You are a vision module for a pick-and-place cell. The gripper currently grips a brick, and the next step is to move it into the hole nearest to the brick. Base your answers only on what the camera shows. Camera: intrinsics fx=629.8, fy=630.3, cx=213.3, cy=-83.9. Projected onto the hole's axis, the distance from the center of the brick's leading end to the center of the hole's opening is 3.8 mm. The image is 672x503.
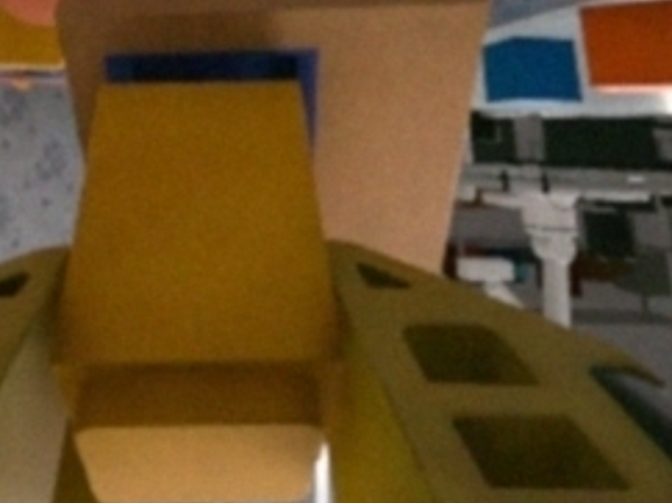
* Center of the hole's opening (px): [215, 129]
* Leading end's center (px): [201, 145]
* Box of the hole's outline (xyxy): [112, 54, 309, 195]
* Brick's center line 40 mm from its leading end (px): [200, 434]
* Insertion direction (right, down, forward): [0.01, -0.46, 0.89]
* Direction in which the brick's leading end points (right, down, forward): [-0.01, -0.55, 0.83]
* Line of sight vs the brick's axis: 54 degrees
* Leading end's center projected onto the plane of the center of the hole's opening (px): [202, 129]
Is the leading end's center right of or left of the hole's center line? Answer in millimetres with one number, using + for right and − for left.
-2.3
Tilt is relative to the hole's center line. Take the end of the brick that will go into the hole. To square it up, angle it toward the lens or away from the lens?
Away from the lens
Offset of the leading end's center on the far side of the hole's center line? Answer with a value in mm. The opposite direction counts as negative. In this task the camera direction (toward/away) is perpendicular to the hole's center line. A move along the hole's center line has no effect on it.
-0.1
